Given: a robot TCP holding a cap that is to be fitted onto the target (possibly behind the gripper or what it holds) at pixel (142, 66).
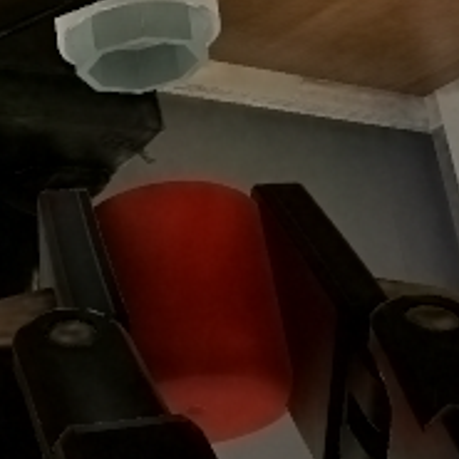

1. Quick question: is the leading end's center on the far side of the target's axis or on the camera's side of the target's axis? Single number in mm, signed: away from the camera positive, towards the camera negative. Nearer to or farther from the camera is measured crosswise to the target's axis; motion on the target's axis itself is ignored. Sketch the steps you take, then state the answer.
Leading end at [166, 232], target at [142, 66]
Gap along the axis ≈ 24.7 mm
Pushed straight on, it lands at [144, 71]
Its miss has a component of 4.8 px away from the camera
Scale that way ≈ 2.89 px/mm
Offset = 4.8 / 2.89 = 1.7 mm
Answer: 1.7
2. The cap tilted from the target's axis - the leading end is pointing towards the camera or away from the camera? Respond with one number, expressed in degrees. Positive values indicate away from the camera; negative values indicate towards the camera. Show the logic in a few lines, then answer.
If it were straight, the cap would be seen about 73° from end-on
It's seen about 59° from end-on
Its rear end leans 73 - 59 = 14° towards the camera, so its leading end points away from the camera
Answer: 14
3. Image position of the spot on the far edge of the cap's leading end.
[172, 278]
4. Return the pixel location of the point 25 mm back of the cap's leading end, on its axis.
[193, 400]
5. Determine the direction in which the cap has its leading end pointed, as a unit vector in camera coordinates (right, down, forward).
[-0.03, -0.82, 0.57]
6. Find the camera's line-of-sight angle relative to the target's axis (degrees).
65°
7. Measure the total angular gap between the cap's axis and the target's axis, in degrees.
14°
